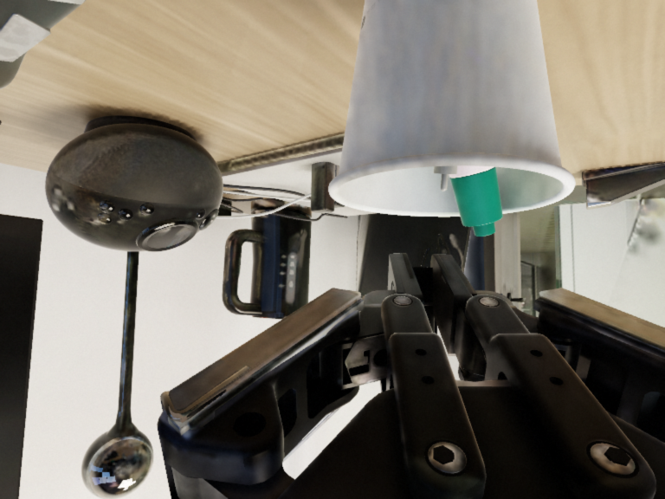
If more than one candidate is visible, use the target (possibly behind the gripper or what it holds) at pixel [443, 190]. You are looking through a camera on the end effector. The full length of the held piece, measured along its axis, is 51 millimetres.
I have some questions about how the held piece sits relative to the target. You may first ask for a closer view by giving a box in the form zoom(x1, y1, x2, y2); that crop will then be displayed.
zoom(350, 170, 510, 330)
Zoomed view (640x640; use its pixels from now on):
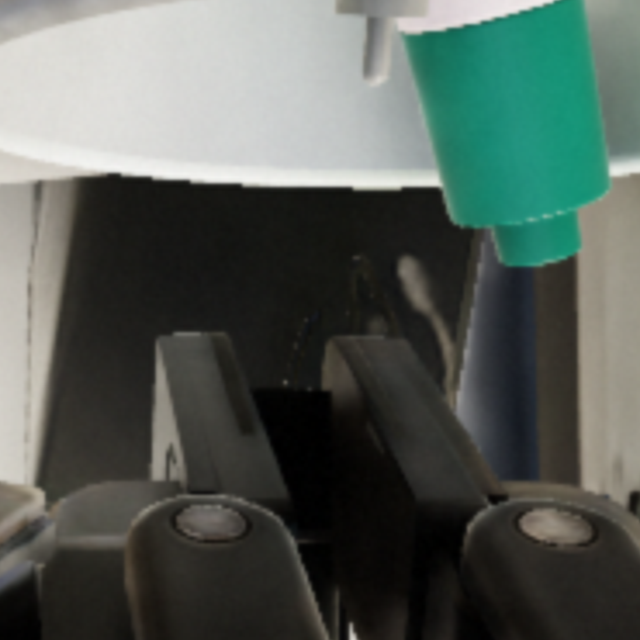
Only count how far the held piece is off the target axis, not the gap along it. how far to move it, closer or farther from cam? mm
farther, 3.1 mm
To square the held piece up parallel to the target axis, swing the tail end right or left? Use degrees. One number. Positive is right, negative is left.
-1
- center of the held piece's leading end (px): (273, 391)
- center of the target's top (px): (375, 83)
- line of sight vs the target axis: 77°
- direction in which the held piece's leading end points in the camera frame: [0.01, -1.00, 0.10]
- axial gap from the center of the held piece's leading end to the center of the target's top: 30.8 mm
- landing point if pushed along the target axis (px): (273, 79)
